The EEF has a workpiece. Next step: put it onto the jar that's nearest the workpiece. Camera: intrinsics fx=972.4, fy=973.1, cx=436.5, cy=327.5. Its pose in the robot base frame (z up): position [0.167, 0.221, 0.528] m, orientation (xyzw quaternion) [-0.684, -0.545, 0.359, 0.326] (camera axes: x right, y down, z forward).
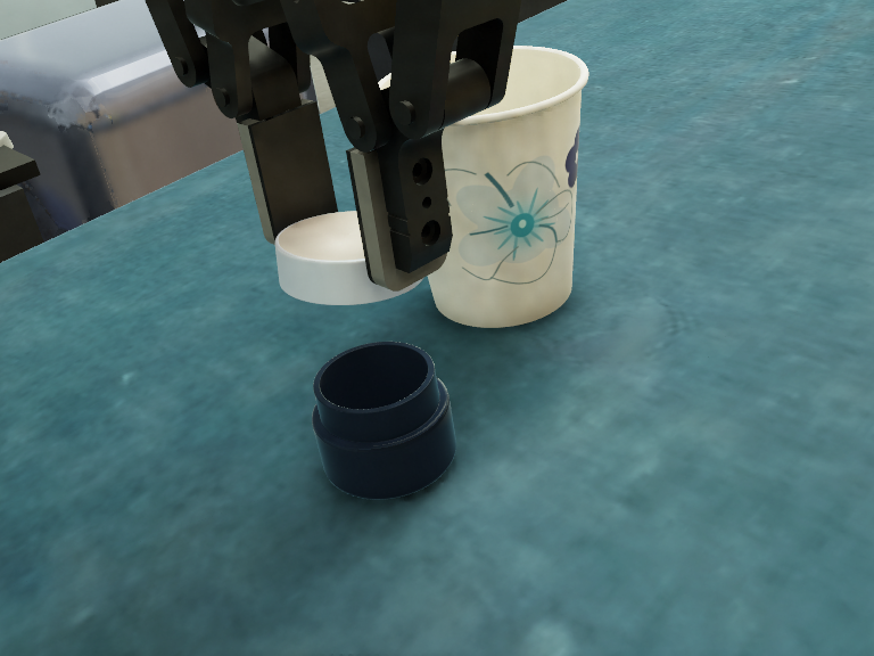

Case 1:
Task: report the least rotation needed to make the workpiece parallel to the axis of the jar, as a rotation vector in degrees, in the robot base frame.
[7, 6, 0]

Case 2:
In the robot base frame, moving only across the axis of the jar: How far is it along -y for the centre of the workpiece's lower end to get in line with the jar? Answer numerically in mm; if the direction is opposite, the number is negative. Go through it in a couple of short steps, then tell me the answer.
Move right ≈ 0.0 mm, along [-0.02, 1.00, 0.00]
Move farther from the camera ≈ -0.4 mm, along [-1.00, -0.02, 0.00]
y: 0.0 × 1.0 + -0.4 × -0.02 = 0.0 mm
So: 0.0

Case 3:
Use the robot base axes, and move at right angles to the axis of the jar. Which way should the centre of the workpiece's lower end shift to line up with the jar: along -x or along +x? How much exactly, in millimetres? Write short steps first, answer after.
Move right ≈ 0.0 mm, along [-0.02, 1.00, 0.00]
Move farther from the camera ≈ -0.4 mm, along [-1.00, -0.02, 0.00]
x: 0.0 × -0.02 + -0.4 × -1.0 = 0.4 mm
So: 0.4 mm +x

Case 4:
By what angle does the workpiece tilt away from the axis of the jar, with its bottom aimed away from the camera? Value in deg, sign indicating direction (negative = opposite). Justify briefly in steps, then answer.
Bottom at (352, 275)
10 mm back along its center line: (349, 241)
If it were straight, that would be at (345, 243)
The difference has a component of 1.6 px farther from the camera
At about 1.64 px/mm, that's 1.6 / 1.64 = 1.0 mm
Its top leans asin(1.0 / 10) = 6° that way, so its bottom points closer to the camera
So: -6

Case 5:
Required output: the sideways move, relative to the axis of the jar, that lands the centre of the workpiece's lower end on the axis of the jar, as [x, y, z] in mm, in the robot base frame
[0.4, 0.0, 0.0]

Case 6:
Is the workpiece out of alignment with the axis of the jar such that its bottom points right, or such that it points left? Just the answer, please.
left

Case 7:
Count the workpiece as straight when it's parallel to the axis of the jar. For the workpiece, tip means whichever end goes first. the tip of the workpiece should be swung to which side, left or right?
right

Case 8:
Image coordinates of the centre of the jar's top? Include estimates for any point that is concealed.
(373, 375)

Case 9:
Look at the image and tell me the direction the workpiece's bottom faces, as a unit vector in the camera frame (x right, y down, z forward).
[0.04, 0.90, 0.43]

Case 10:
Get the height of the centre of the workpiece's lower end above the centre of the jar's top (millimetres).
33.5

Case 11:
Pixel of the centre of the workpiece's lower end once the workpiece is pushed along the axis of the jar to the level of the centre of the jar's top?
(373, 374)
